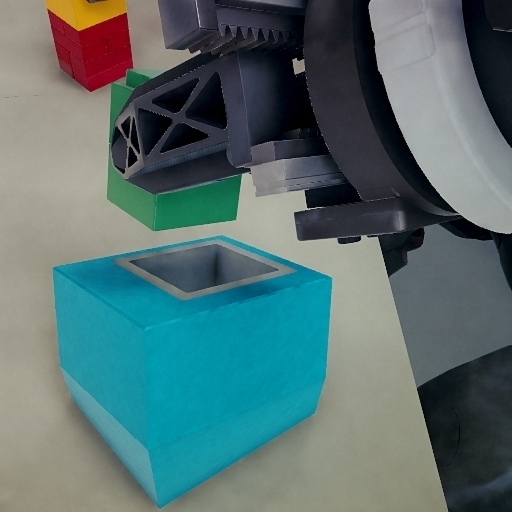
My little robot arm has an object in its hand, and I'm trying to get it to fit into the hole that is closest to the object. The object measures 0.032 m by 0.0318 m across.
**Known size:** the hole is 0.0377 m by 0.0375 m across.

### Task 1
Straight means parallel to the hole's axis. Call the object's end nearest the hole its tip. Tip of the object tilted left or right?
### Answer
Left
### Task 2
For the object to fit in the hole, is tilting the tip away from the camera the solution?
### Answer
No
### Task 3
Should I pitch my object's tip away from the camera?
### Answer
No.
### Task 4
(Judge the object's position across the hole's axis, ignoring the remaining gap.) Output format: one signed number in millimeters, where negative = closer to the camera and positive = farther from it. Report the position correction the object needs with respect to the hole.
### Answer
-2
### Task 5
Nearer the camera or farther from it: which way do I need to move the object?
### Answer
Nearer the camera.
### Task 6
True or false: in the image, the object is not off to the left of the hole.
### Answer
False
